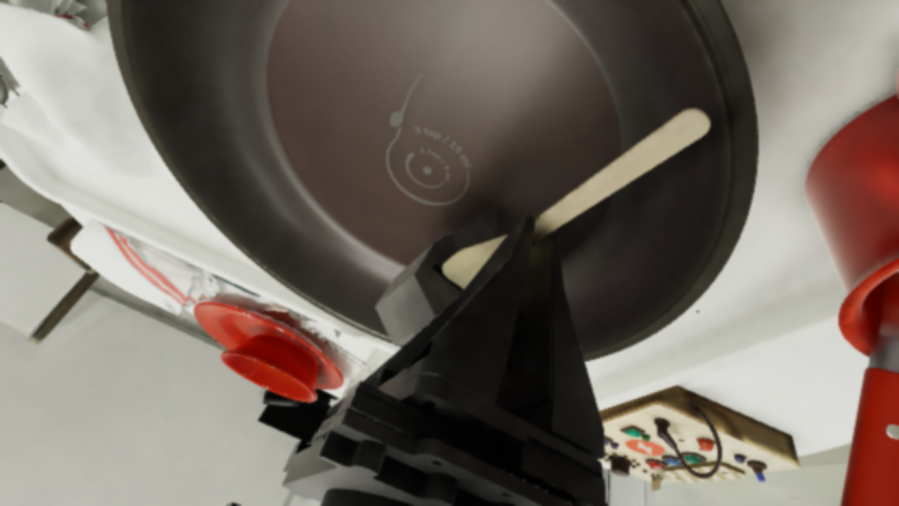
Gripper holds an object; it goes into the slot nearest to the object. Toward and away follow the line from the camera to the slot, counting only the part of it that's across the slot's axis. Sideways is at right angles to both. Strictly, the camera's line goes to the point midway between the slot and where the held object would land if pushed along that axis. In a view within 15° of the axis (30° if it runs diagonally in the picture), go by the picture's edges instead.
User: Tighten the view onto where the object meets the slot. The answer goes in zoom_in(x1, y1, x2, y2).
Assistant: zoom_in(340, 130, 600, 390)
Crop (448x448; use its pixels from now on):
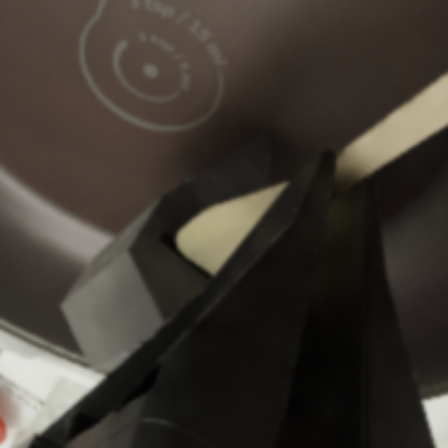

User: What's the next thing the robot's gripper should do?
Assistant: Roll the object 7 degrees clockwise, as seen from its back end. Then guide it straight in.

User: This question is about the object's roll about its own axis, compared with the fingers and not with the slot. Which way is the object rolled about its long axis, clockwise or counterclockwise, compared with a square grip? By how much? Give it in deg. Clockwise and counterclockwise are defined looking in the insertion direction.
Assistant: clockwise, 1 degree
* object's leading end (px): [202, 265]
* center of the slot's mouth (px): [199, 265]
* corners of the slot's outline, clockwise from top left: [164, 229], [238, 289], [233, 300], [158, 239]
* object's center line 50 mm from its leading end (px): [310, 193]
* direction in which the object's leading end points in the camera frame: [-0.52, 0.43, 0.74]
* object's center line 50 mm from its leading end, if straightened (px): [310, 194]
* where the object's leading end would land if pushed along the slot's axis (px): [201, 266]
